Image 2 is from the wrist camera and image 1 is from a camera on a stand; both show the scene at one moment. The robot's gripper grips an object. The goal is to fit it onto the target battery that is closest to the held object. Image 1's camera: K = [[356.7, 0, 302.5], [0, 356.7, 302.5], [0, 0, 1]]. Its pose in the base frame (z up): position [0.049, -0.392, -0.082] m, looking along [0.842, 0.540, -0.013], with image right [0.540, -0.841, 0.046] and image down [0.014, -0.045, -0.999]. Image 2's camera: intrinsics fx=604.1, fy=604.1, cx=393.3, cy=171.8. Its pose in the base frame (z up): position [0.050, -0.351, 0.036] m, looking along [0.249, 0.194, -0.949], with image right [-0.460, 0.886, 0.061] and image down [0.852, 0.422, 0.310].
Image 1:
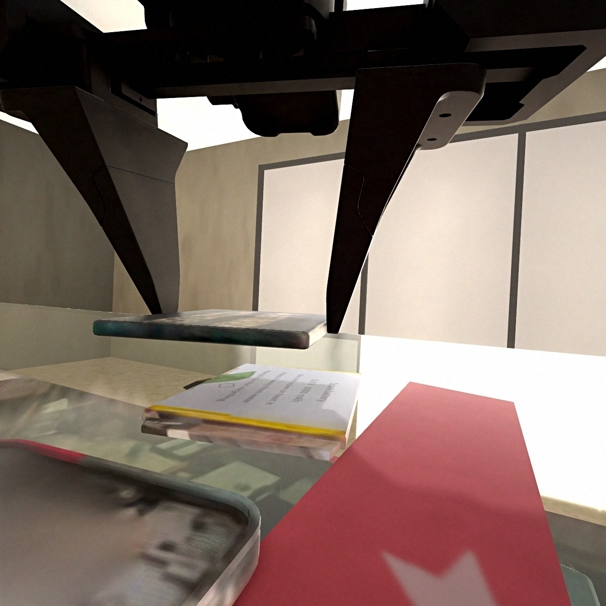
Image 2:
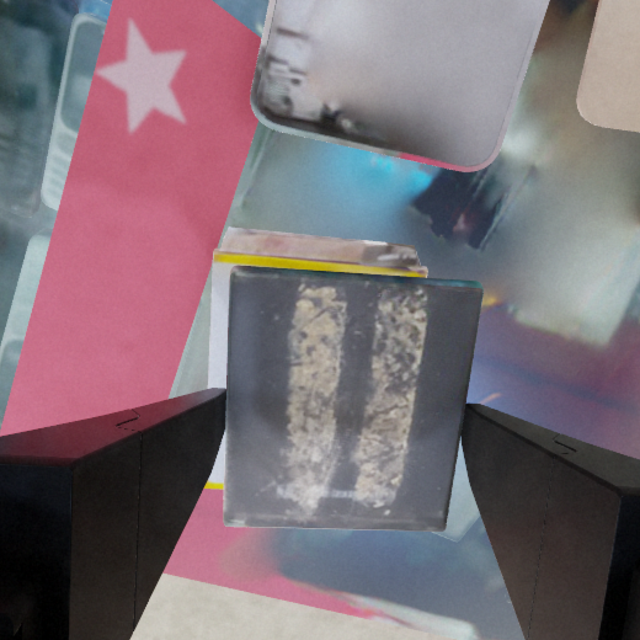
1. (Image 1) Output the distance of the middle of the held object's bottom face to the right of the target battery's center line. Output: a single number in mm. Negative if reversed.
-14

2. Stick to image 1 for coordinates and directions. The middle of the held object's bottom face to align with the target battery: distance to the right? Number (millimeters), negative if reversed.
14

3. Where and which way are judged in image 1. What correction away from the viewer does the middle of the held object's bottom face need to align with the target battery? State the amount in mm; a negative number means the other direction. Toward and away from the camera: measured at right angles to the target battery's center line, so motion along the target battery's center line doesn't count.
9

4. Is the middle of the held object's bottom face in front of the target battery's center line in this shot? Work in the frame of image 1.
yes

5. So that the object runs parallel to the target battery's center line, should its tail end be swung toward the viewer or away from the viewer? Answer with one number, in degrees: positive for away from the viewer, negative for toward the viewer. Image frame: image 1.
1
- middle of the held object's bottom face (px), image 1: [244, 328]
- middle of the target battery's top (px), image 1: [279, 386]
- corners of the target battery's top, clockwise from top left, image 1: [139, 409], [244, 362], [363, 372], [349, 435]
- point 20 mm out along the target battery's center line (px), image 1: [281, 335]
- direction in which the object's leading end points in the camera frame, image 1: [-0.04, 1.00, 0.03]
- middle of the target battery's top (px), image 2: [309, 386]
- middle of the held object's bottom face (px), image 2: [347, 402]
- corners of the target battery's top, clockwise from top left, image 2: [209, 252], [429, 270], [393, 499], [201, 490]
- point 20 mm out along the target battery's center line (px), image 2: [304, 434]
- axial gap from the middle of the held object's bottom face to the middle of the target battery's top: 23 mm
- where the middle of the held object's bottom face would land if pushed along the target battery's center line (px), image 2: [348, 350]
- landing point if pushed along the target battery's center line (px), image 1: [241, 392]

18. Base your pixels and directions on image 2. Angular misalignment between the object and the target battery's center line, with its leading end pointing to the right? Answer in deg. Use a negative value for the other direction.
0
